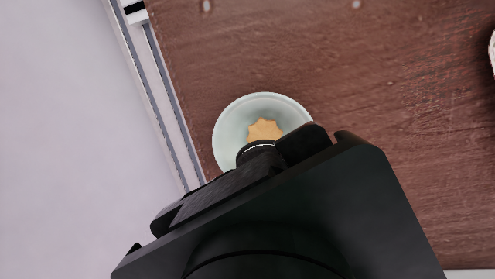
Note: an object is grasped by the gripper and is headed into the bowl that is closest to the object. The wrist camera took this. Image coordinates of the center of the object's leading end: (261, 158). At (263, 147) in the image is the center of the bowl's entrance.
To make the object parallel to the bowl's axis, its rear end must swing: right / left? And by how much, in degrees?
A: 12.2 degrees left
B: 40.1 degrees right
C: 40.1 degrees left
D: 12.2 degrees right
A
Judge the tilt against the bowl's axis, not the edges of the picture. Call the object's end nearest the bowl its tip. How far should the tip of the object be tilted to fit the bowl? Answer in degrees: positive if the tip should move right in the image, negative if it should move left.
+12.2°
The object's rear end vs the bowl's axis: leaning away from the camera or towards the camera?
Away
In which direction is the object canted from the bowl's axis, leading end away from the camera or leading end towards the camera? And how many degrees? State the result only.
Towards, 23.3 degrees
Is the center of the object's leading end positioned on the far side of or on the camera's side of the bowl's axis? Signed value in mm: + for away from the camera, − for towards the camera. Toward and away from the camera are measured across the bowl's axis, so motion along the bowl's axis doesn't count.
1
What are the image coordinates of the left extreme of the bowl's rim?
(214, 143)
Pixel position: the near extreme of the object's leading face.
(265, 138)
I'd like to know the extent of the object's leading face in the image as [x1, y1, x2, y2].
[235, 138, 287, 174]
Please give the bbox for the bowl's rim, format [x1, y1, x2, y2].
[214, 95, 315, 190]
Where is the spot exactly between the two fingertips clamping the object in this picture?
(264, 162)
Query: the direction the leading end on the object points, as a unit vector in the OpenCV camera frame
[-0.10, -0.67, 0.74]
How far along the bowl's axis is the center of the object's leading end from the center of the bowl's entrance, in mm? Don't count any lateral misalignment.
Can't tell exactly from this far: probably 22 to 41 mm. A closer look would help.
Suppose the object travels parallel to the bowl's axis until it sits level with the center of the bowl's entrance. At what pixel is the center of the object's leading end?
(262, 147)
